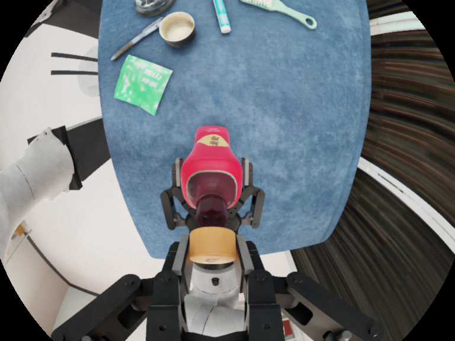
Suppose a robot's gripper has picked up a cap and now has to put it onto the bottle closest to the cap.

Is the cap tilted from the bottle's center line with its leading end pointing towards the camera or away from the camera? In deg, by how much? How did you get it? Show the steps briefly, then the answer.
Leading end at [212, 234]
10 mm back along its center line: [212, 249]
If it were straight, that would be at [212, 246]
The difference has a component of 3.5 px away from the camera
At about 0.93 px/mm, that's 3.5 / 0.93 = 3.8 mm
Its tail end leans asin(3.8 / 10) = 22° that way, so its leading end points towards the camera
Answer: 22° towards
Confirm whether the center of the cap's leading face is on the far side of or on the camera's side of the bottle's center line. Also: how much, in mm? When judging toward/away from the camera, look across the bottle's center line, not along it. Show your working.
Leading end at [212, 234], bottle at [211, 220]
Gap along the axis ≈ 16.9 mm
Pushed straight on, it lands at [212, 218]
Its miss has a component of 2.4 px towards the camera
Scale that way ≈ 0.96 px/mm
Offset = 2.4 / 0.96 = 2.5 mm
Answer: 2.5 mm to the camera's side
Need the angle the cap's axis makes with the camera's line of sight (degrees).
70
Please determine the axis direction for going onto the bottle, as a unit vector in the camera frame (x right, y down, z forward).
[-0.08, -0.44, 0.90]
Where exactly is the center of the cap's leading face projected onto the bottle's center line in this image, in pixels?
[212, 237]
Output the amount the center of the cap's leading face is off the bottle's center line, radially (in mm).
2.5
